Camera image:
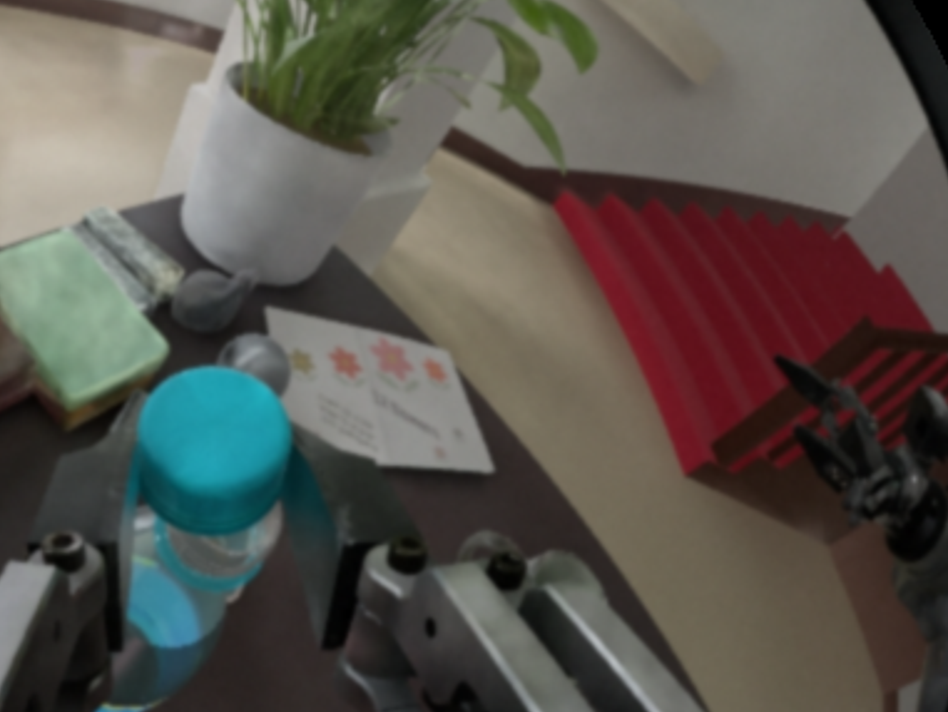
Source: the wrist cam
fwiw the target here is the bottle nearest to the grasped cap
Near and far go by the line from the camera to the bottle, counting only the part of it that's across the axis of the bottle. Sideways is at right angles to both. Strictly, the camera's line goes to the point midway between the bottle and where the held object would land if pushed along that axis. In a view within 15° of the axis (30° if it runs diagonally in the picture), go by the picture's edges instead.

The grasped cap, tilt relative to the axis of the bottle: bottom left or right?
Right
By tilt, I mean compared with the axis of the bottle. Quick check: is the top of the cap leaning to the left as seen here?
Yes.
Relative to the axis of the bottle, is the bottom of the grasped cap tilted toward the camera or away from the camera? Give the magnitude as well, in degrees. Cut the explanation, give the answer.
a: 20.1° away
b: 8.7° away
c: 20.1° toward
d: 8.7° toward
b
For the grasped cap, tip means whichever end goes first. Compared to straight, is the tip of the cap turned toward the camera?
No
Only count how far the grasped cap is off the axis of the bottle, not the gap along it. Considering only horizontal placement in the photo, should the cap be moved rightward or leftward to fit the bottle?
It should be moved rightward.
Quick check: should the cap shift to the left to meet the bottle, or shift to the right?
It should shift to the right.
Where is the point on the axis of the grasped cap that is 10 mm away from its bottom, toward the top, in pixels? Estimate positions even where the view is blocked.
(213, 444)
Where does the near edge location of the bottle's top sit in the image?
(205, 547)
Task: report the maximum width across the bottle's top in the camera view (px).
107 px
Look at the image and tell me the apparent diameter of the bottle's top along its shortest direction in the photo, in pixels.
90 px
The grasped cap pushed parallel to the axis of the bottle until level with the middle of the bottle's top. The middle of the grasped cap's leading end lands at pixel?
(198, 485)
